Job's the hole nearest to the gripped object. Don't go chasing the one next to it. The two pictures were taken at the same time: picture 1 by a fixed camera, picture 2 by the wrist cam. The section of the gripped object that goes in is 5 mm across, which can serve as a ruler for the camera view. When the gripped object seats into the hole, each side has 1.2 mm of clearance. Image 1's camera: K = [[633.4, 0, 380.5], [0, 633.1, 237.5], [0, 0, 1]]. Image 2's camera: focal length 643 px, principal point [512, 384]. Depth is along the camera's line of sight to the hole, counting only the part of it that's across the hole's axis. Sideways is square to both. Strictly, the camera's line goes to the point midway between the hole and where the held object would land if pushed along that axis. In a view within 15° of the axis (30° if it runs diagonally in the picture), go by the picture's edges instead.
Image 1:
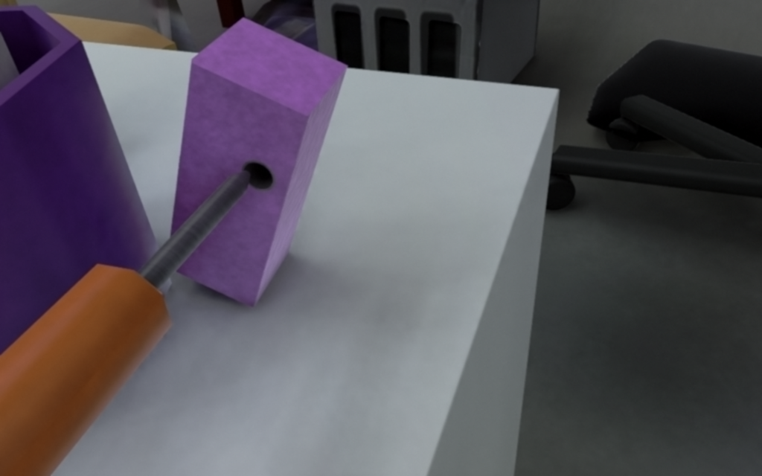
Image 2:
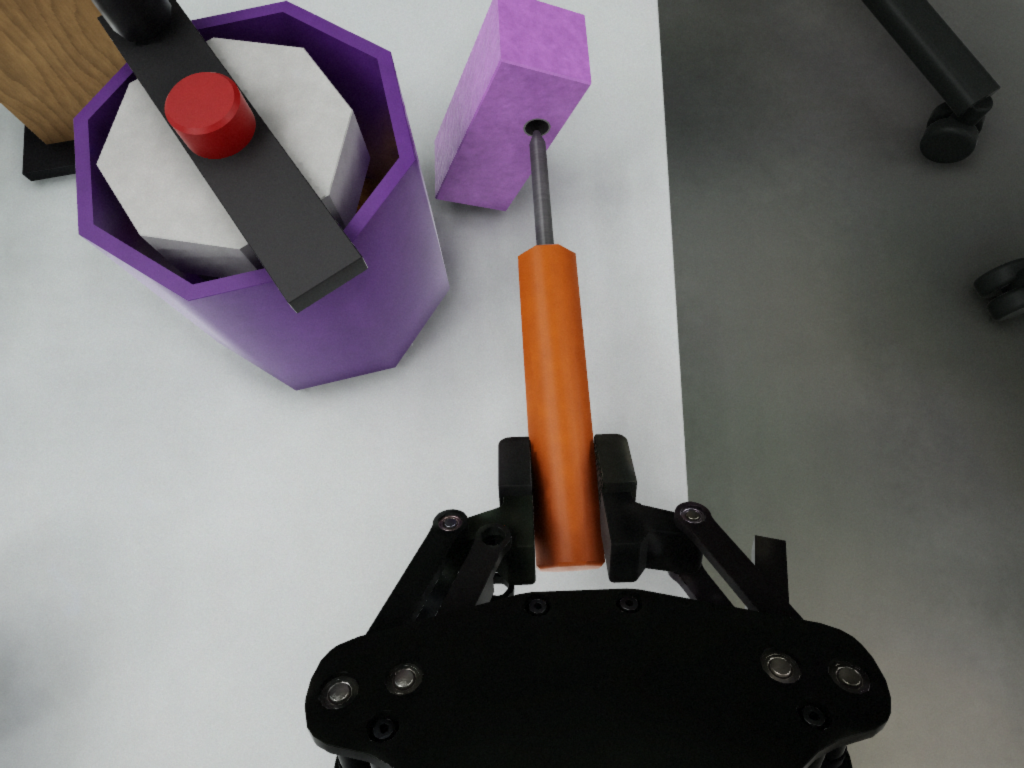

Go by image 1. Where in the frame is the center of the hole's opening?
[258, 175]
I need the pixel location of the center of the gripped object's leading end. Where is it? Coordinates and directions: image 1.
[247, 173]
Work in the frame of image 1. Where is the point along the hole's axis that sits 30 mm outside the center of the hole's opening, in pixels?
[194, 256]
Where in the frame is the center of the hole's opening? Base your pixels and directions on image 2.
[536, 127]
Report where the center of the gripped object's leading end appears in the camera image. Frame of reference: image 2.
[536, 131]
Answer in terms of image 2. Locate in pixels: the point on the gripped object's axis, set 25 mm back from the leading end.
[541, 199]
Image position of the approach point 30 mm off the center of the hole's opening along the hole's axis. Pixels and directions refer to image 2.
[542, 211]
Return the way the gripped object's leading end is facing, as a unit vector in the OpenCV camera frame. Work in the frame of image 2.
[-0.05, -0.94, 0.35]
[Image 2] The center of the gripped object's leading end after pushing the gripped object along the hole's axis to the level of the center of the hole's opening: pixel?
[535, 121]
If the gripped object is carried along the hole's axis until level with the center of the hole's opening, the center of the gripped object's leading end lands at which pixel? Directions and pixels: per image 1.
[254, 165]
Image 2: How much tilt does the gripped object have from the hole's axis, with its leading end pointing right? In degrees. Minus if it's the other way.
0
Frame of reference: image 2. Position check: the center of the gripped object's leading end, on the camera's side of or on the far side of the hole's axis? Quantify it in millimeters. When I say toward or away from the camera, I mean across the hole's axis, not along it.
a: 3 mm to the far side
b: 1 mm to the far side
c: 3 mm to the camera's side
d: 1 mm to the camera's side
c
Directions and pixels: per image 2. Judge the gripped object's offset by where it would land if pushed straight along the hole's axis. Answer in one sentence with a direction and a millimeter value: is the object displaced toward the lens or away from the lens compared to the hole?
It is displaced 3 mm toward the lens.
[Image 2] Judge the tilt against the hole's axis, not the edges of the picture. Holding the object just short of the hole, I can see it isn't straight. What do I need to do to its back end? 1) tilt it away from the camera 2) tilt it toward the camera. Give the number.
1
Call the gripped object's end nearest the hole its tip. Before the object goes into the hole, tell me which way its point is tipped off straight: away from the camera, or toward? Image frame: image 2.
Away
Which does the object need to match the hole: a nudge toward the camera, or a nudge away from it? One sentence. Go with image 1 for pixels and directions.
It needs a nudge away from the camera.
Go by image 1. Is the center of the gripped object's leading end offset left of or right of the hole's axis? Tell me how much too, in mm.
2 mm left
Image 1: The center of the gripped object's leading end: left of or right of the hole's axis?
left
